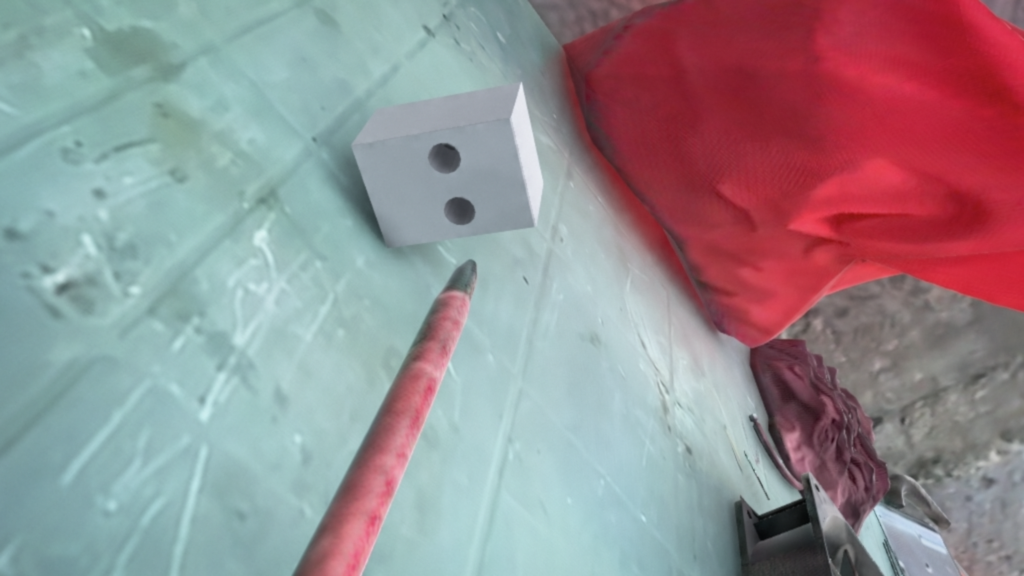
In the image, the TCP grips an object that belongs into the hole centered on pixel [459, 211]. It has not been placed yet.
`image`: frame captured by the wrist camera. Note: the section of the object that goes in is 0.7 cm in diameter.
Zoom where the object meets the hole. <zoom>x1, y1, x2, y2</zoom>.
<zoom>350, 130, 590, 370</zoom>
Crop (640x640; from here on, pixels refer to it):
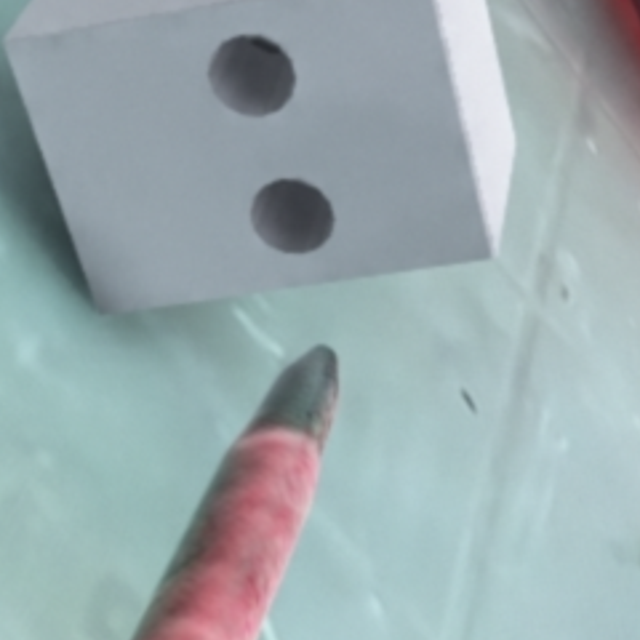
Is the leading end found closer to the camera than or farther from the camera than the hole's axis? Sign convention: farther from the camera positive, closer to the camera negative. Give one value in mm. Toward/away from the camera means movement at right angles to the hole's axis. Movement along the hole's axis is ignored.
-5
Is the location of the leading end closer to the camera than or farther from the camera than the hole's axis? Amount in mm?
Closer, 5 mm
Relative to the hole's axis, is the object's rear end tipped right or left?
Left
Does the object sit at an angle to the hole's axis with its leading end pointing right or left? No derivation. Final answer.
Right
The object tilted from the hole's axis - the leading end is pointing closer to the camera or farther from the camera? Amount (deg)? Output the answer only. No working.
Farther, 5°
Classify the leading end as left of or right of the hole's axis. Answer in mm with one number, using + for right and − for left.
7
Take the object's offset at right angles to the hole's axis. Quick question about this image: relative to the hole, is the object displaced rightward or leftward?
It's displaced rightward.
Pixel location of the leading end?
(322, 358)
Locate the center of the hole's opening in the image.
(292, 216)
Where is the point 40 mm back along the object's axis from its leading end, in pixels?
(218, 580)
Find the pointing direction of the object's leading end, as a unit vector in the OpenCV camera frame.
[0.15, -0.45, 0.88]
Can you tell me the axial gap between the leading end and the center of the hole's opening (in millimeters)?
32 mm
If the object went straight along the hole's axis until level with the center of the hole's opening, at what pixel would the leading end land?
(367, 200)
